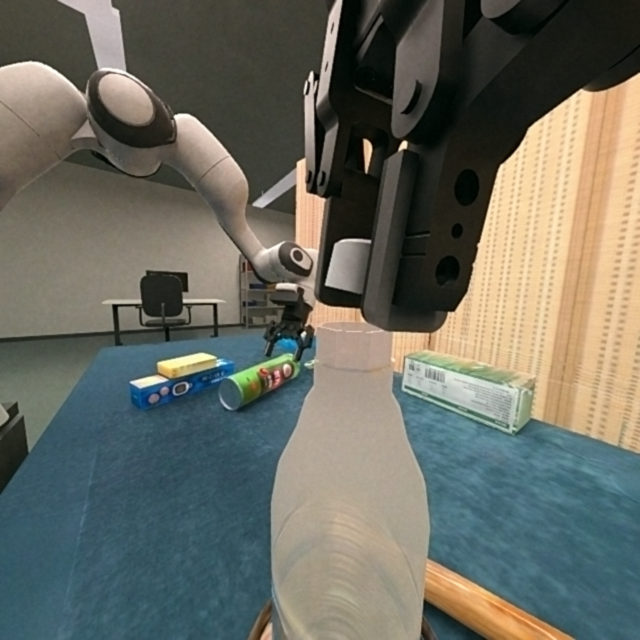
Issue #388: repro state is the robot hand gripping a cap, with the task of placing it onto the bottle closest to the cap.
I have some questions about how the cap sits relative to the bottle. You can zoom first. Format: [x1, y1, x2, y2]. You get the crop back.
[250, 170, 460, 380]
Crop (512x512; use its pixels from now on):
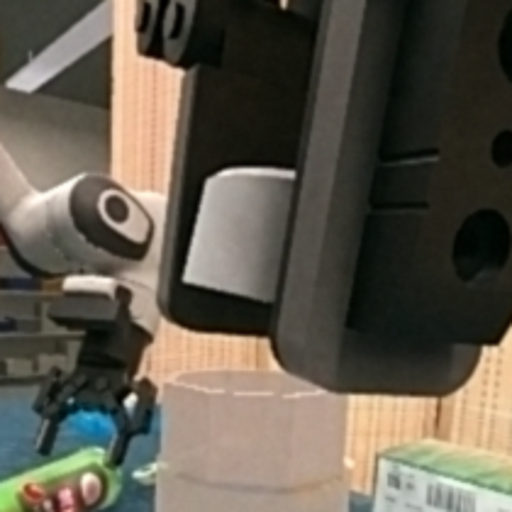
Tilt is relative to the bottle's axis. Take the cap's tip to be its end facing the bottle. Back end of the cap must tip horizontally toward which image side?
Left
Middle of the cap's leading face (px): (294, 307)
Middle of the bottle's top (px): (253, 380)
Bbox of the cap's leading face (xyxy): [183, 281, 414, 336]
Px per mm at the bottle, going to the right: 7.5
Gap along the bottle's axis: 9.8 mm
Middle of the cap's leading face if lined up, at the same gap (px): (256, 306)
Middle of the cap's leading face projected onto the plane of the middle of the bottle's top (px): (291, 381)
